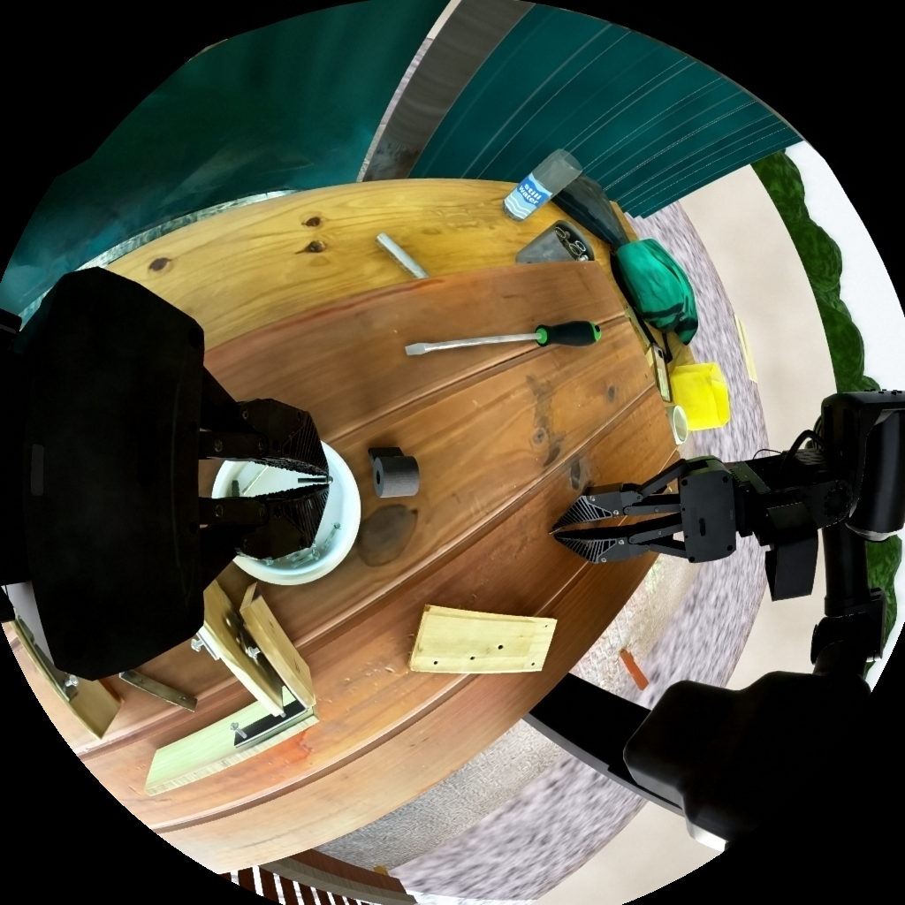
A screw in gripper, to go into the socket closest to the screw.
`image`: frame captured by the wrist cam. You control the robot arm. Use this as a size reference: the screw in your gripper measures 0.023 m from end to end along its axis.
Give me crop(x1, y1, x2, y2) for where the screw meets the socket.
crop(280, 400, 430, 550)
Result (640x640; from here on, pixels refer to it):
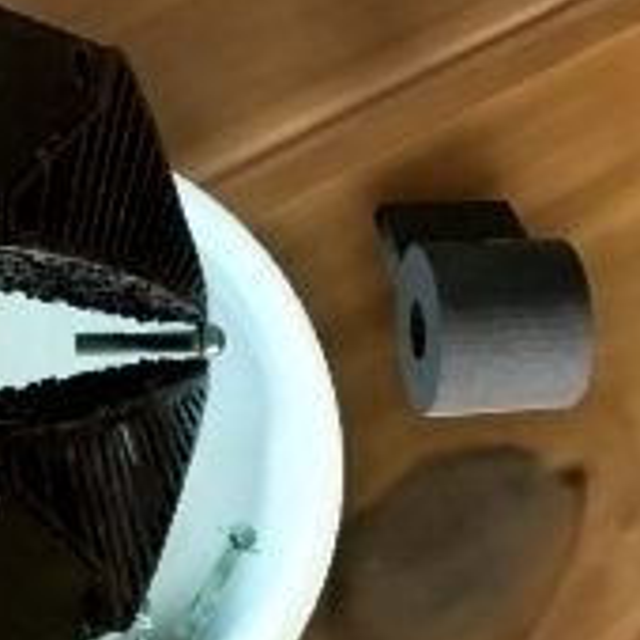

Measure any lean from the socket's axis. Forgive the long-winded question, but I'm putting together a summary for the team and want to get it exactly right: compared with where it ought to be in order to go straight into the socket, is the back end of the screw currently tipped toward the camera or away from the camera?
Away

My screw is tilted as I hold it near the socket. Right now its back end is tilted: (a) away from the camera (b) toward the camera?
a

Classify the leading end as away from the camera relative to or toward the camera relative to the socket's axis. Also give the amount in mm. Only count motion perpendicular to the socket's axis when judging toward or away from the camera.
Can't tell exactly from this view: probably between 12.0 mm toward and 2.0 mm toward. A closer look or another angle would help.

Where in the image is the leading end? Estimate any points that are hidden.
(225, 339)

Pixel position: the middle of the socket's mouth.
(417, 329)

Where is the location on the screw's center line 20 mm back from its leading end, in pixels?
(93, 344)

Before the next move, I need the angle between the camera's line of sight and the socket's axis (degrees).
75.2°

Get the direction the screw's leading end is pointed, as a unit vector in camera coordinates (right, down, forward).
[0.97, -0.03, 0.26]

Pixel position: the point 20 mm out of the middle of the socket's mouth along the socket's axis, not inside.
(293, 336)

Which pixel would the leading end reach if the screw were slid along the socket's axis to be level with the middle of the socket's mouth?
(431, 329)

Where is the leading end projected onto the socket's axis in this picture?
(218, 339)
